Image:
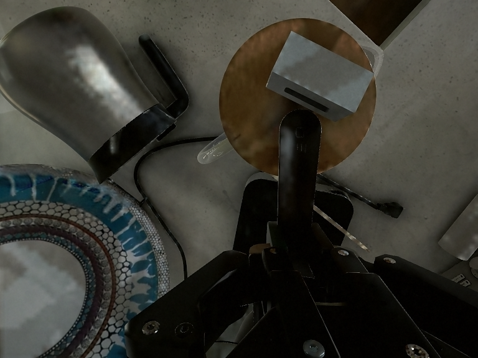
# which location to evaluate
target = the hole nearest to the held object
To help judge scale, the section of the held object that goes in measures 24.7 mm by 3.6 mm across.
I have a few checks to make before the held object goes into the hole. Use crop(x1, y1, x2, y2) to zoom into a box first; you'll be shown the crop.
crop(190, 30, 390, 230)
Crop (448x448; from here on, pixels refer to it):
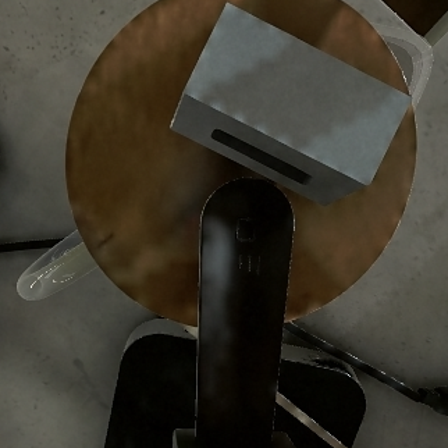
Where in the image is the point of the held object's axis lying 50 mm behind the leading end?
(237, 366)
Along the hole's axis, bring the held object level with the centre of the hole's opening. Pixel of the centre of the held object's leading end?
(261, 155)
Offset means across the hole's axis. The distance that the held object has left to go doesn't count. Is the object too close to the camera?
Yes.
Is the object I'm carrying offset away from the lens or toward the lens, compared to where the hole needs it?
It's offset toward the lens.
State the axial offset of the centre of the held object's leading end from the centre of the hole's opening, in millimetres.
6.9 mm
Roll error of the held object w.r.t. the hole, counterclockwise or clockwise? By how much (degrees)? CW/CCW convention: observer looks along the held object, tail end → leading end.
Counterclockwise, 1 degree
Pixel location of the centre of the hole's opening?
(262, 157)
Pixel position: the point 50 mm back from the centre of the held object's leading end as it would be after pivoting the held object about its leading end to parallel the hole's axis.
(166, 348)
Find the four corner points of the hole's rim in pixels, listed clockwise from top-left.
(215, 126), (317, 178), (305, 186), (209, 137)
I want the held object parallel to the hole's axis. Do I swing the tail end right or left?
Left
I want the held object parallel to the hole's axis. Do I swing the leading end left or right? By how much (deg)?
Right, 22 degrees
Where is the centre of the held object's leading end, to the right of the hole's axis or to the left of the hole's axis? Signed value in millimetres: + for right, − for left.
-0.3
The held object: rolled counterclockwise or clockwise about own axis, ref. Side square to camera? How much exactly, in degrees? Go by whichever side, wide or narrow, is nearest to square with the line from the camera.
Clockwise, 12 degrees
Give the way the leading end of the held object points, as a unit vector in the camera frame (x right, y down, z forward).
[0.06, -1.00, -0.05]
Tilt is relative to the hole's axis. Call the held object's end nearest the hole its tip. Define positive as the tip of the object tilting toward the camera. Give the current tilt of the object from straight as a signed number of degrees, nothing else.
5
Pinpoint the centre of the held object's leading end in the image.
(250, 178)
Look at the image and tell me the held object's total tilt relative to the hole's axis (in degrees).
23 degrees
